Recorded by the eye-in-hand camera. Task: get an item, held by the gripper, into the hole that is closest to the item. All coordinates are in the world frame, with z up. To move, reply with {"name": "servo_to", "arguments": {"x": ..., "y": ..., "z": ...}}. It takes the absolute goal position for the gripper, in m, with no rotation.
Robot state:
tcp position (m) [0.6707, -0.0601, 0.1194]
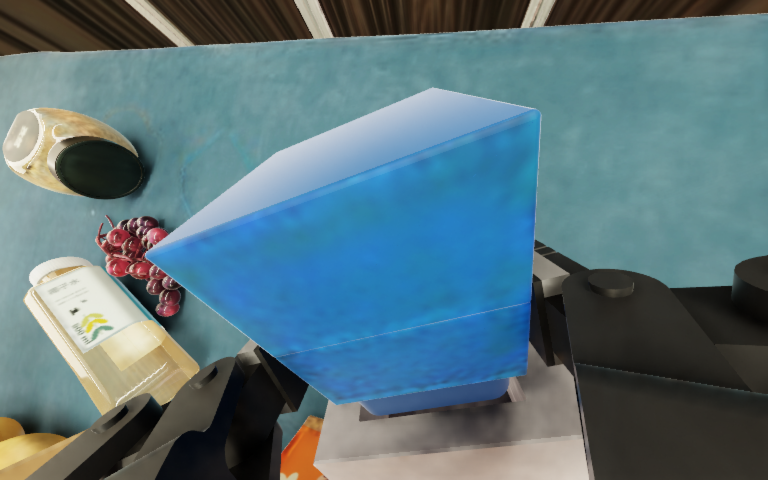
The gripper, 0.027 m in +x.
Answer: {"name": "servo_to", "arguments": {"x": 0.6977, "y": -0.0601, "z": 0.1194}}
